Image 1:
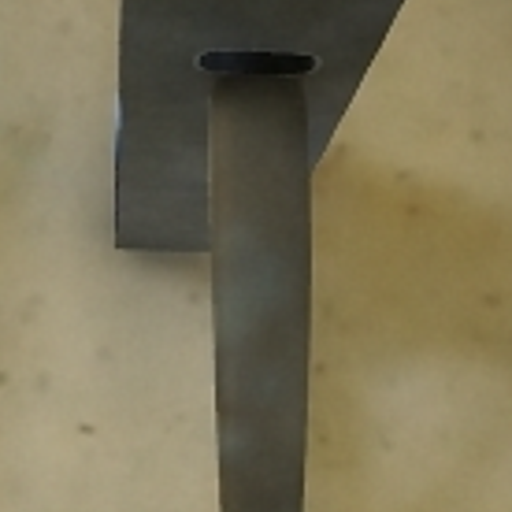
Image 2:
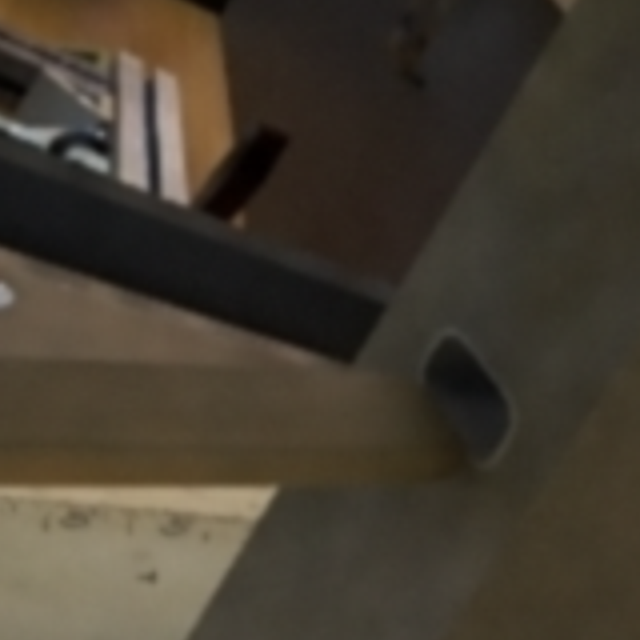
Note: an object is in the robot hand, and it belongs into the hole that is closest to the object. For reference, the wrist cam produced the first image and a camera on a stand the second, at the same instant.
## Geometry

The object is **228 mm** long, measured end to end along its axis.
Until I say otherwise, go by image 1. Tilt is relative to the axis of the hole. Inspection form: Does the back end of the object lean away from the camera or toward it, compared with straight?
The back end leans 9° away from the camera.

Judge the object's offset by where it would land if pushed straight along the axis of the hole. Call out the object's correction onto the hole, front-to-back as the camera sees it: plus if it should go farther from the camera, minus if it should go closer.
-4 mm

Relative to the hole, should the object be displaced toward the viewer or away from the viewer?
Toward the viewer

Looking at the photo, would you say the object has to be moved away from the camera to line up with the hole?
No
